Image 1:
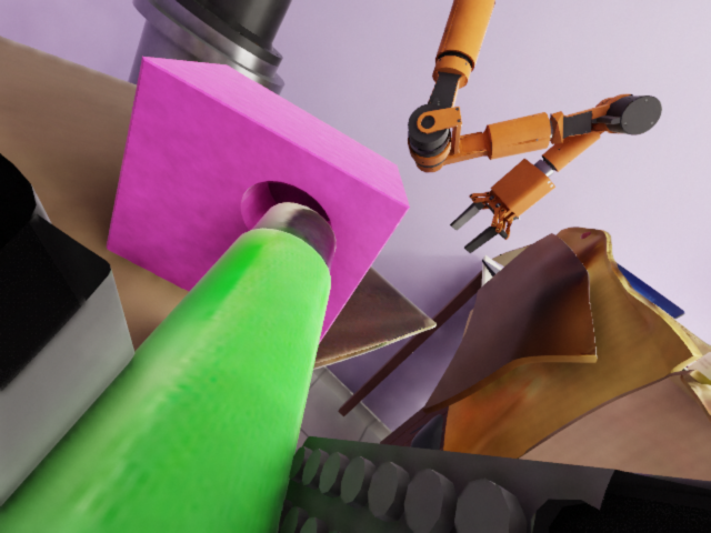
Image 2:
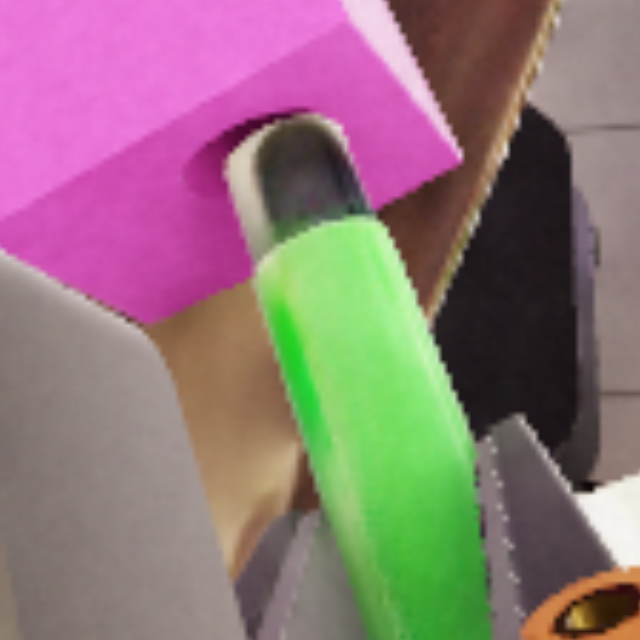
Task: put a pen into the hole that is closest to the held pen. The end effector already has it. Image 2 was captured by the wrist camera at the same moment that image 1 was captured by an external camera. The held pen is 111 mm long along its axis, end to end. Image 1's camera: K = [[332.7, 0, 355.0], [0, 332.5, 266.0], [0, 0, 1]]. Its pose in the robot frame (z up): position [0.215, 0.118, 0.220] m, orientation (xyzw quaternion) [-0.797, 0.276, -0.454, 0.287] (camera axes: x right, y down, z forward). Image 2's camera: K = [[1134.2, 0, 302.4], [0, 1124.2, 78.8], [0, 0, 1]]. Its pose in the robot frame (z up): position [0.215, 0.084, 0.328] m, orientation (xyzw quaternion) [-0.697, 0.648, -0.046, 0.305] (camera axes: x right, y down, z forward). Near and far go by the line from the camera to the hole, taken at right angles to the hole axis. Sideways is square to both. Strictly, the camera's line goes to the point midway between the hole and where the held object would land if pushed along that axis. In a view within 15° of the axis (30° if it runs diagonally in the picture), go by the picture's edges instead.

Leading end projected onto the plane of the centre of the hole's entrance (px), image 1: [303, 228]

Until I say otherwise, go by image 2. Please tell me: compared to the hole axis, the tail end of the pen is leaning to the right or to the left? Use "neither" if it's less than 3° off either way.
neither

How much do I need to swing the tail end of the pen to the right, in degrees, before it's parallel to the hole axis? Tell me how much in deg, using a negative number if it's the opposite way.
1.2
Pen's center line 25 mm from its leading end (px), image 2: [329, 281]
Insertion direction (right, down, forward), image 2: [-0.32, -0.75, 0.58]
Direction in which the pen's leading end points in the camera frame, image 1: [0.05, -0.47, 0.88]
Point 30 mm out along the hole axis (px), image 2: [318, 322]
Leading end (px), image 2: [279, 143]
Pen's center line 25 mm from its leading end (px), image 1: [278, 278]
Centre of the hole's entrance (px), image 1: [287, 222]
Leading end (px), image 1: [302, 229]
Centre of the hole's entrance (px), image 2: [256, 154]
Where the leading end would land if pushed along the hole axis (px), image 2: [277, 140]
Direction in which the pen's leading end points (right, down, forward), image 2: [-0.29, -0.75, 0.59]
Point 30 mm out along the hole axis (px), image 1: [250, 285]

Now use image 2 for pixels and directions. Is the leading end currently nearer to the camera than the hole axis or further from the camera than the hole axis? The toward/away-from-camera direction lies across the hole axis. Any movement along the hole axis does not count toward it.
Nearer
